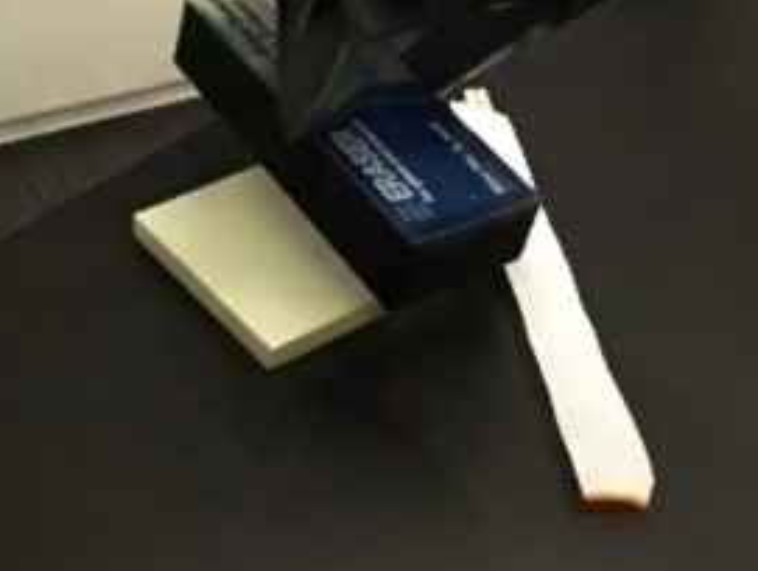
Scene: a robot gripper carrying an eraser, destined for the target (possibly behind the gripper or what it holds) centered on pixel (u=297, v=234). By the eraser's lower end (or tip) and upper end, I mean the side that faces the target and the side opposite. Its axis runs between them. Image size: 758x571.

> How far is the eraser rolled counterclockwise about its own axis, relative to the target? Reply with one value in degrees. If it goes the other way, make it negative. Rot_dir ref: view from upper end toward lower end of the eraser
-2

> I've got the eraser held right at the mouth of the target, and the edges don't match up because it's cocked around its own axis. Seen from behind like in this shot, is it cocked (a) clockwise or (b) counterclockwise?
a

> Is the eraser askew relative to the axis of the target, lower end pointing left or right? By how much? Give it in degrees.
10° left

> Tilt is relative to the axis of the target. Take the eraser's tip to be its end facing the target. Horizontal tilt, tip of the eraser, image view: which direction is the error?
Left

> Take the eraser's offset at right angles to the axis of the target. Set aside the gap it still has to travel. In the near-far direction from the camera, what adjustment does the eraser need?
Move it nearer the camera.

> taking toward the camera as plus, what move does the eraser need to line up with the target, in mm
+25 mm

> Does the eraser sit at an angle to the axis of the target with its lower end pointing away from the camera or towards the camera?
Away

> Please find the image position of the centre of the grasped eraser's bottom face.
x=337, y=156

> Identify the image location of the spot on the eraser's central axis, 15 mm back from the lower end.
x=348, y=120

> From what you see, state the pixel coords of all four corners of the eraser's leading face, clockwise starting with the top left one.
x=172, y=62, x=297, y=30, x=522, y=261, x=387, y=314

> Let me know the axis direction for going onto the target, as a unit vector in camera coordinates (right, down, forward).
[0.04, 0.70, 0.71]

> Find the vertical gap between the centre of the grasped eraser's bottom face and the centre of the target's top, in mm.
14

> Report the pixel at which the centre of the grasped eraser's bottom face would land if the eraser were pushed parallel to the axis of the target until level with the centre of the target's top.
x=334, y=190

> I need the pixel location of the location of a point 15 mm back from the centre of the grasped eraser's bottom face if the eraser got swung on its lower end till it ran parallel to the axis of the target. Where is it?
x=341, y=117
